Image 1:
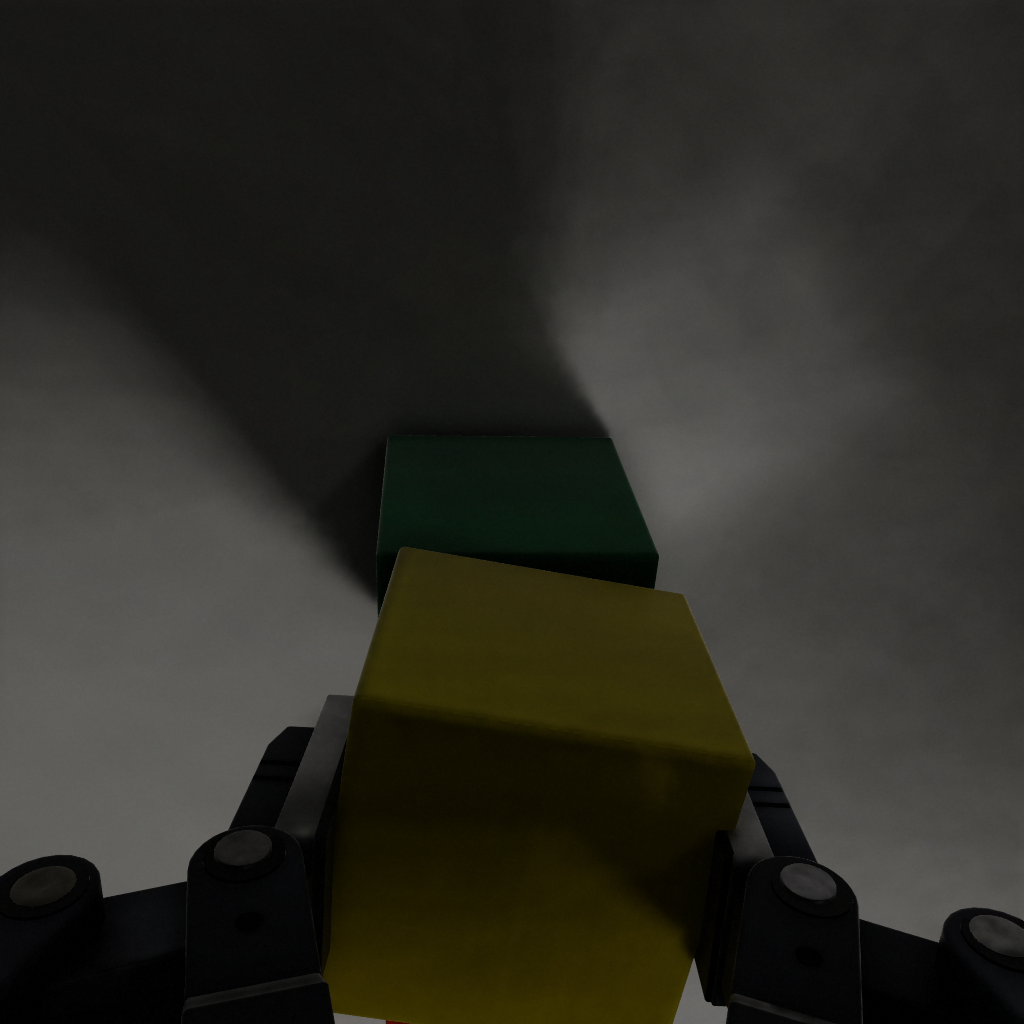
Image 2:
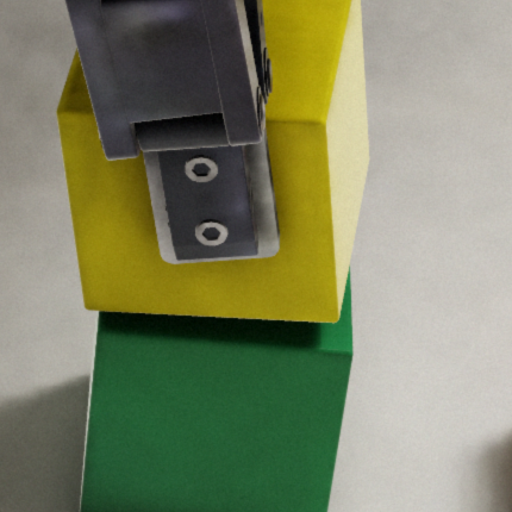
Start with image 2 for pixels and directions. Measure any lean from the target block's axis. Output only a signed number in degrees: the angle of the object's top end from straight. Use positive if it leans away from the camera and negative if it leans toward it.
-5

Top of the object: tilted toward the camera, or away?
Toward

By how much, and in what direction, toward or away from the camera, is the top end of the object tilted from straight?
5° toward the camera

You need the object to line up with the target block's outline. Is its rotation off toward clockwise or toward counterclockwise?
It's off toward clockwise.

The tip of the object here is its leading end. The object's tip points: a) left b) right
b

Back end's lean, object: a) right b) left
b

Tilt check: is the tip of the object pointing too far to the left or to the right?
right
